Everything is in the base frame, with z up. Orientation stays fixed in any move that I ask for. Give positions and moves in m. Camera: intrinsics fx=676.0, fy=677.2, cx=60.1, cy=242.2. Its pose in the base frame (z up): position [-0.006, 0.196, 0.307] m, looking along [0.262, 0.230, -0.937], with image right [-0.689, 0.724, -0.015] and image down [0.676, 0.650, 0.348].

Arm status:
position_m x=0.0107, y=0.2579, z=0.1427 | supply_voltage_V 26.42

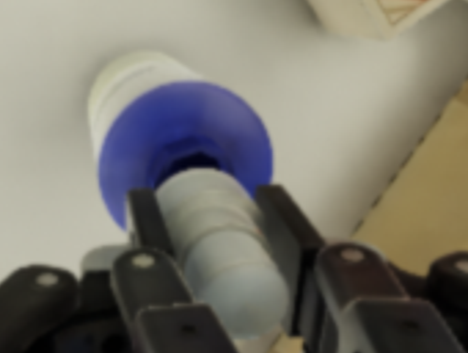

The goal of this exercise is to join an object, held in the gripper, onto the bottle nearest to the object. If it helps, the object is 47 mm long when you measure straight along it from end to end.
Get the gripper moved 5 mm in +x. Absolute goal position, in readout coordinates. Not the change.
x=0.0157, y=0.2579, z=0.1427
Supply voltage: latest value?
26.42 V
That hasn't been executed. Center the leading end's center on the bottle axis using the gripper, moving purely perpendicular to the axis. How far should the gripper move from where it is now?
x=-0.0050, y=-0.0049, z=0.0000
